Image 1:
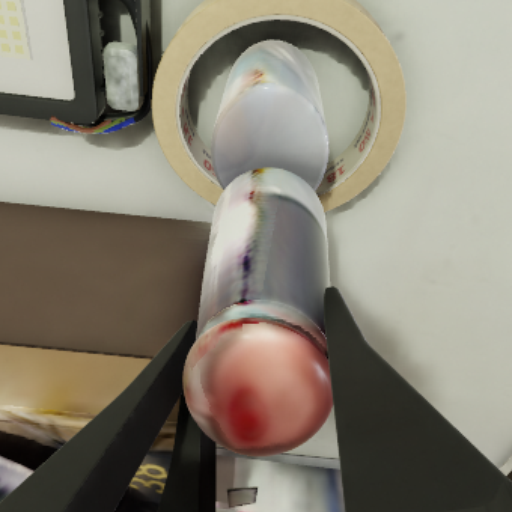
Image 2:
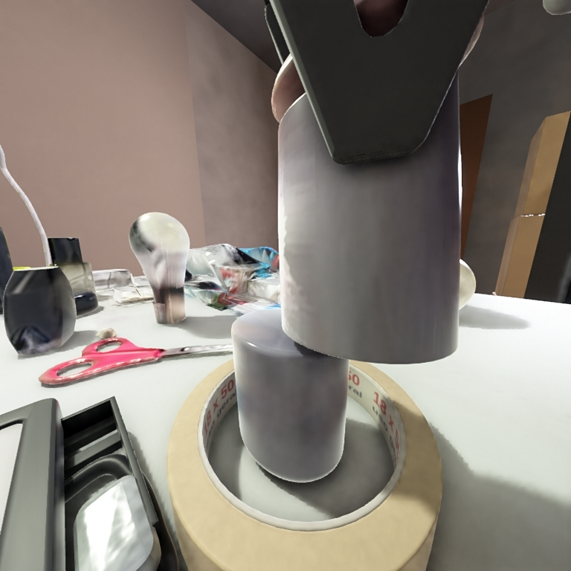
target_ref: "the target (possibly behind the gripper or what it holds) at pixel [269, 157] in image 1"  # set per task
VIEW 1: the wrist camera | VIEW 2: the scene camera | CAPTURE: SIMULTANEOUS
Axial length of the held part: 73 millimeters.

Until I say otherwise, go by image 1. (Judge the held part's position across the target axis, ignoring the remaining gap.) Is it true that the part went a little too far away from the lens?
Yes
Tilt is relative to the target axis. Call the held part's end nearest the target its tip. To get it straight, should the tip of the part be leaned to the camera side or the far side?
Lean it 4° to the camera side.
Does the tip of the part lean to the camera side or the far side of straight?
It leans to the far side, by 4°.
